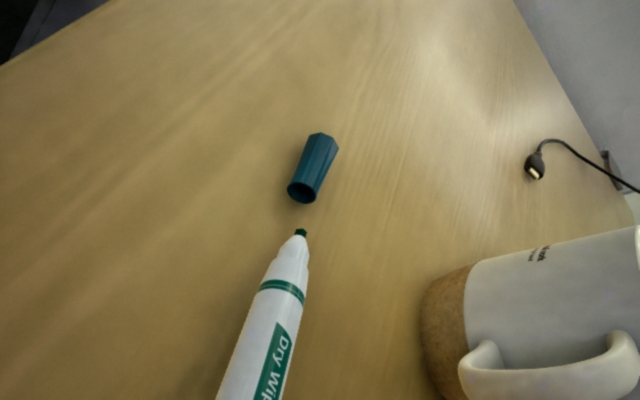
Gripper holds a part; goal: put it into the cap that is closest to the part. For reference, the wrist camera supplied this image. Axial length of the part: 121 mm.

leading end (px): (300, 229)
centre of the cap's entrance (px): (301, 193)
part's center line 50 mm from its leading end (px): (270, 324)
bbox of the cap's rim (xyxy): [288, 182, 314, 202]
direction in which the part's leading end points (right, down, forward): [0.17, -0.60, 0.78]
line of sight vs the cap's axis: 50°
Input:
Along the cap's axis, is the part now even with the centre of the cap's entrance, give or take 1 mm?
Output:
no
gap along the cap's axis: 22 mm
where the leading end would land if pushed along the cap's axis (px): (315, 193)
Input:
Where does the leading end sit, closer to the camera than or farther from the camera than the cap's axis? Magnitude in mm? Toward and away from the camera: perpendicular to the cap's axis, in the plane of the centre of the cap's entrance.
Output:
closer, 3 mm
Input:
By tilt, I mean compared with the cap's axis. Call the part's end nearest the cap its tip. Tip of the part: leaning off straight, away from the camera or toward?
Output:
Away
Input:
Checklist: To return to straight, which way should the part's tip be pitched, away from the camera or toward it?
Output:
The tip should be pitched 12° toward the camera.
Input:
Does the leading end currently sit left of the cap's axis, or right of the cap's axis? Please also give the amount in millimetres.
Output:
right, 6 mm
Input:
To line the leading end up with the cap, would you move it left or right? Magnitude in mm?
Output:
left, 6 mm
